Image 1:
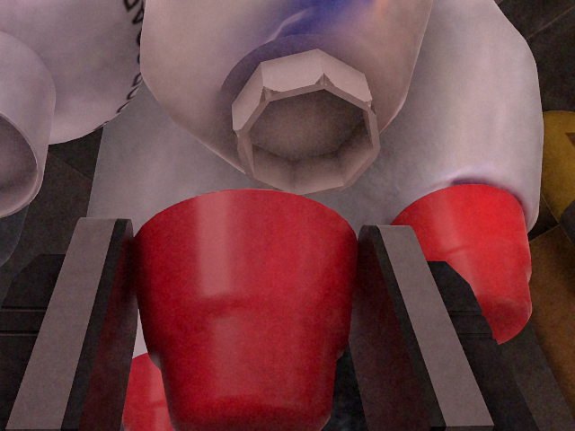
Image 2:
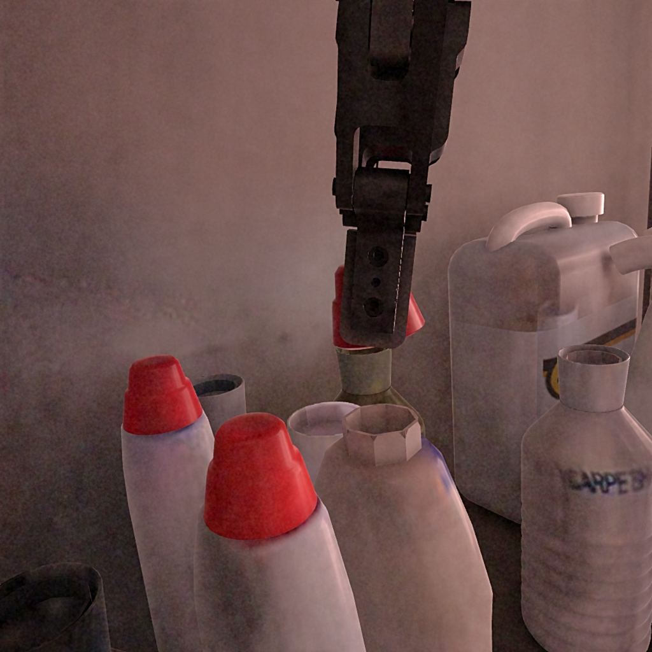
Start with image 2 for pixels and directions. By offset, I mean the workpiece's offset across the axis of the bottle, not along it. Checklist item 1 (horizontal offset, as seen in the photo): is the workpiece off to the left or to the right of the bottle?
Right
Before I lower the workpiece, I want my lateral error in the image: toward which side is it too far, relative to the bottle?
The right.
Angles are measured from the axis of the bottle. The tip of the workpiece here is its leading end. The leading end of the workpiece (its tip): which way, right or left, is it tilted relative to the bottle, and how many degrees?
Right, 9.6°
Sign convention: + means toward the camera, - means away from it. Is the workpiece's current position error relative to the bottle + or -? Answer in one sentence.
The error is -.
